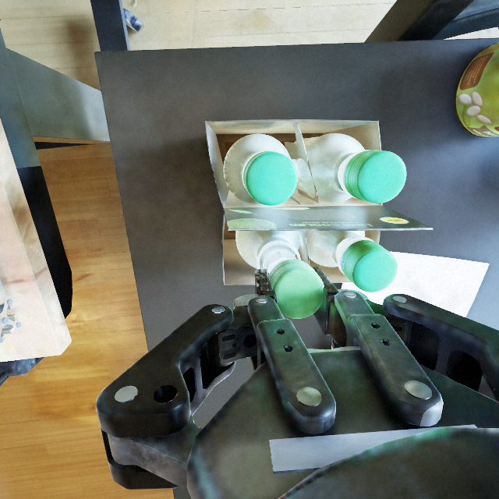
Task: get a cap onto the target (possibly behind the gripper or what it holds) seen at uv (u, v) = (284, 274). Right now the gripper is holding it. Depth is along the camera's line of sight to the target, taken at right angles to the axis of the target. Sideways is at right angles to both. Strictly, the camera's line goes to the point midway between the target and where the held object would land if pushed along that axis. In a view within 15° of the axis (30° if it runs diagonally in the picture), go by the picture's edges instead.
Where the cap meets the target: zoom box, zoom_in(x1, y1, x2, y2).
zoom_in(230, 220, 330, 320)
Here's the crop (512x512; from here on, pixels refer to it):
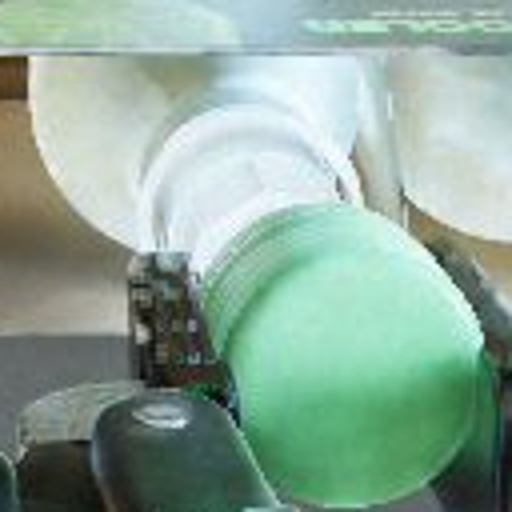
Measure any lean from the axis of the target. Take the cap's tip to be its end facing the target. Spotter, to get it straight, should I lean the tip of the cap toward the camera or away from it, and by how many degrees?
Toward the camera, 7°
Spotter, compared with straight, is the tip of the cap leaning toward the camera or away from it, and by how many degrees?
Away from the camera, 7°
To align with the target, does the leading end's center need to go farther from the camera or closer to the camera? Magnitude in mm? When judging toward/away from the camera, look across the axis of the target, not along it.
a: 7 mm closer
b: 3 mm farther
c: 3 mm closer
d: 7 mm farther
c
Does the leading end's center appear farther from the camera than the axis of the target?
yes
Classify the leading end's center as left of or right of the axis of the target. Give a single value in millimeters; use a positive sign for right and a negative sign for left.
+2
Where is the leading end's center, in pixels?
(316, 325)
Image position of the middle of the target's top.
(279, 282)
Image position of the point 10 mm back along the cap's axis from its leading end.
(337, 356)
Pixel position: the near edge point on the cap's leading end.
(263, 214)
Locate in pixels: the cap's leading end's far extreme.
(368, 433)
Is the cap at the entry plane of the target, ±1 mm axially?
no
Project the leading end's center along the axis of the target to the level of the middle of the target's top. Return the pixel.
(305, 301)
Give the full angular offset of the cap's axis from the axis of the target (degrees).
7
